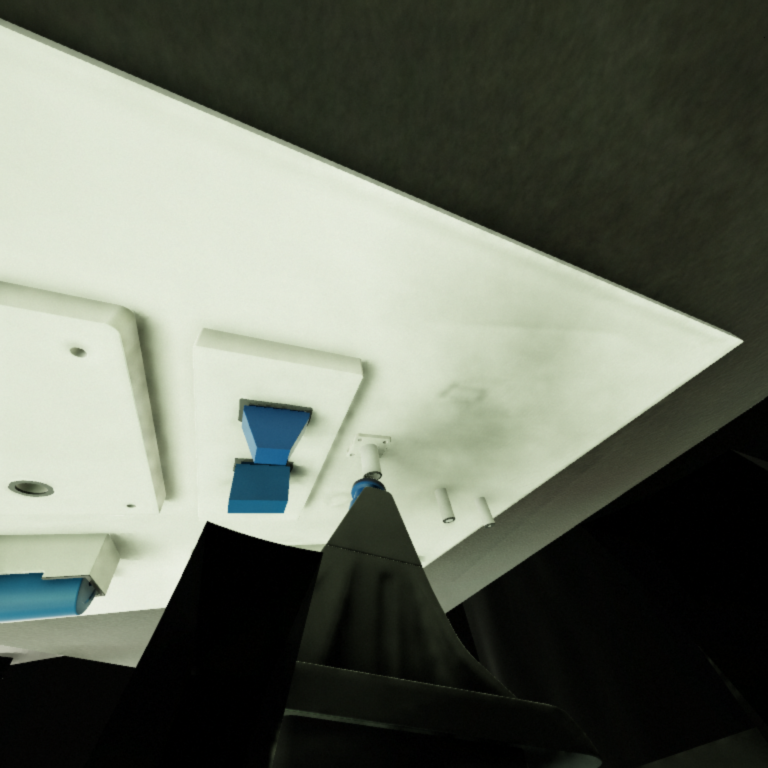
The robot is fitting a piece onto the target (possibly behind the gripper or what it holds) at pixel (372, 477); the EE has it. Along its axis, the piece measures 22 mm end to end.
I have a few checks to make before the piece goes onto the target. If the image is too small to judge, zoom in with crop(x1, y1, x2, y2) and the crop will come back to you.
crop(310, 430, 410, 530)
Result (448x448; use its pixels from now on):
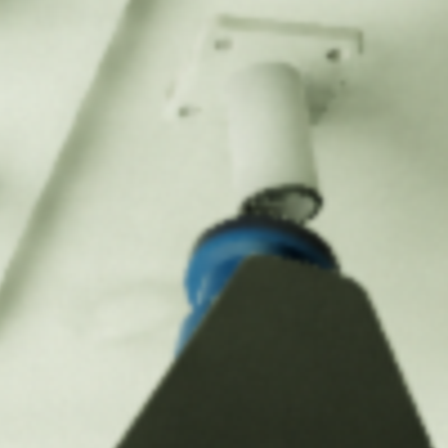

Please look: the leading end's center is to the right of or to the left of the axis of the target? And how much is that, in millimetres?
Left, 2.2 mm

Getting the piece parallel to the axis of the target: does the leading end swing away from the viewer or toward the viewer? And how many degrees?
Toward, 19 degrees

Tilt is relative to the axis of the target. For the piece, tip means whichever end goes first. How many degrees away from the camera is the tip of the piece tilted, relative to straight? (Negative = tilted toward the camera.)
19°

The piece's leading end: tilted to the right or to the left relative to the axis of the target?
Right

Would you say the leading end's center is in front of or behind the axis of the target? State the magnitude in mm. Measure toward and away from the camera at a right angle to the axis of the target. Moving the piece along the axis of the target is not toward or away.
In front, 2.8 mm

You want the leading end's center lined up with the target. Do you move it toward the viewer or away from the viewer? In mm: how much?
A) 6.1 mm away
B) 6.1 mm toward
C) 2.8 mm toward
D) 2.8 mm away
D

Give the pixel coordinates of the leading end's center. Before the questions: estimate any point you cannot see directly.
[265, 266]

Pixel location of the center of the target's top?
[281, 211]

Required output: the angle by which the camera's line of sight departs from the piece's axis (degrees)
47 degrees

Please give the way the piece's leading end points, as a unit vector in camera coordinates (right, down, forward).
[0.08, -0.46, 0.88]

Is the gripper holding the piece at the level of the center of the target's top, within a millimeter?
No

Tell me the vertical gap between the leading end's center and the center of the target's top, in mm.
6.7 mm

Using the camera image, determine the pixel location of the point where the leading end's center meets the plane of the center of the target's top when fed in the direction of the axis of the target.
[256, 201]

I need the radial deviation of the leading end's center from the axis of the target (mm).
3.5 mm
